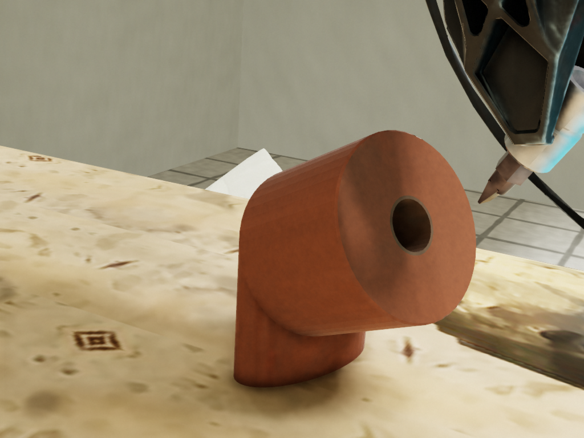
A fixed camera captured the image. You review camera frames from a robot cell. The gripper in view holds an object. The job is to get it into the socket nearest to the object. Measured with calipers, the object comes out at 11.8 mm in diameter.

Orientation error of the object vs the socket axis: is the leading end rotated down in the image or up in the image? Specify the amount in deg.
28.7° down

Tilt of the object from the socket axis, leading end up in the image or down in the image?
down
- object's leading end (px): (483, 201)
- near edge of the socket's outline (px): (393, 230)
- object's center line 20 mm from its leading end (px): (540, 138)
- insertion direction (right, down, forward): [-0.60, 0.19, 0.78]
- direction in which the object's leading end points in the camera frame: [-0.41, 0.63, 0.66]
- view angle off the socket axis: 47.7°

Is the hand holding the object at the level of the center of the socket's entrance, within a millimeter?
no
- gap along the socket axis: 0.024 m
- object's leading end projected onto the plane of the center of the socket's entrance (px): (407, 221)
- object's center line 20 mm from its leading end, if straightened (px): (562, 180)
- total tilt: 28.7°
